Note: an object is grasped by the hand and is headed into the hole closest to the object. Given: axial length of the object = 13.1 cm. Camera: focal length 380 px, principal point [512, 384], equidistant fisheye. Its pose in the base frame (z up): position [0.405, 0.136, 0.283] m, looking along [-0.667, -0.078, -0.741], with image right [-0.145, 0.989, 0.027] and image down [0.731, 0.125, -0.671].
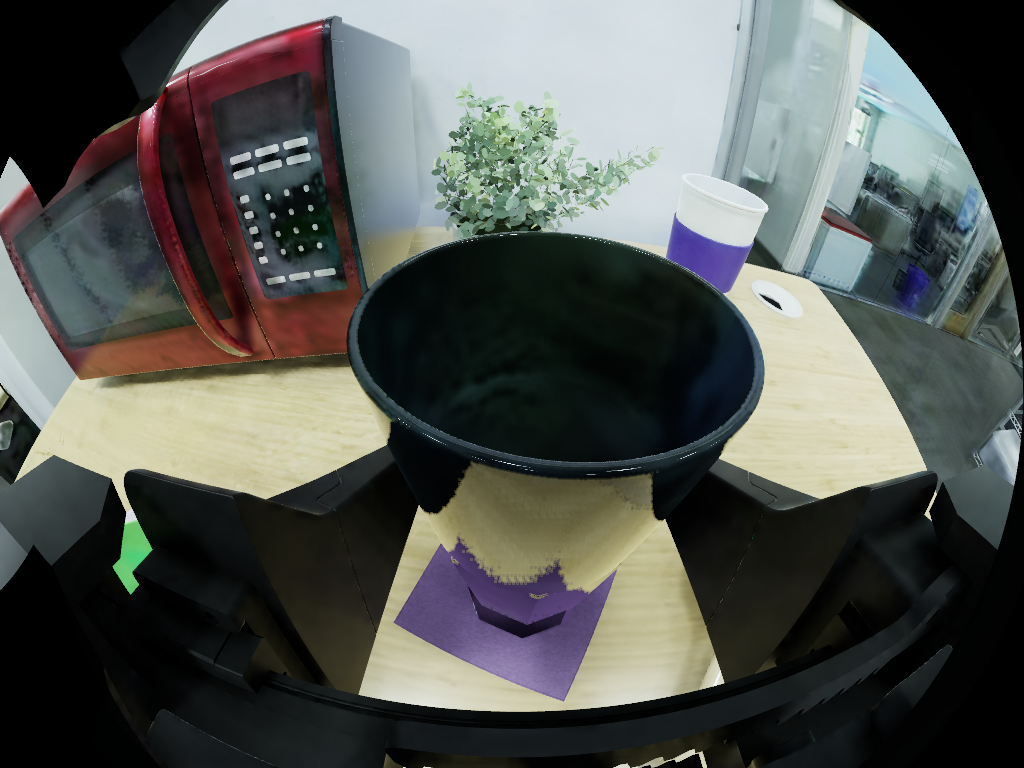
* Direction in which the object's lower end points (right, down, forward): [-0.02, 0.74, 0.67]

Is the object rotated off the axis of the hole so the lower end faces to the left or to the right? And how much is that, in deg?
1° right

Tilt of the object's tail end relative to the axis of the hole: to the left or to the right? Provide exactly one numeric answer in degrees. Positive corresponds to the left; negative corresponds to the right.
+1
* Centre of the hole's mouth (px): [524, 580]

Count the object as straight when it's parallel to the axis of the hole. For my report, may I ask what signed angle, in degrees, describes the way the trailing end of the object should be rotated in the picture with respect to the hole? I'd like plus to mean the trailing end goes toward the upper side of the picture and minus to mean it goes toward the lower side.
-6°

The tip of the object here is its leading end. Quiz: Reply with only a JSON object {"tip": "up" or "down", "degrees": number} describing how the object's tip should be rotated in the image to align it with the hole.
{"tip": "up", "degrees": 6}
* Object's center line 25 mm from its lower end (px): [531, 546]

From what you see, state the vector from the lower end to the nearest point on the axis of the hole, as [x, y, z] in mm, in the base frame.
[0.0, -0.2, 0.0]

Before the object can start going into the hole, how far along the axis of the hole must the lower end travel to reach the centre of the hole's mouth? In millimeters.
Hard to tell from nearly end-on: roughly 14 to 35 mm. A look from the side would settle it.
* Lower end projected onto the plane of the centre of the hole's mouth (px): [524, 580]

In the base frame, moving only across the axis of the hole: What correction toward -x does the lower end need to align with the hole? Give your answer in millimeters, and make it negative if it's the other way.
0
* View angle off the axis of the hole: 13°

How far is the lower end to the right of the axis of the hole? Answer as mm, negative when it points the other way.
0

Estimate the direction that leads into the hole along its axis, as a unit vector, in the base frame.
[0.00, 0.00, -1.00]
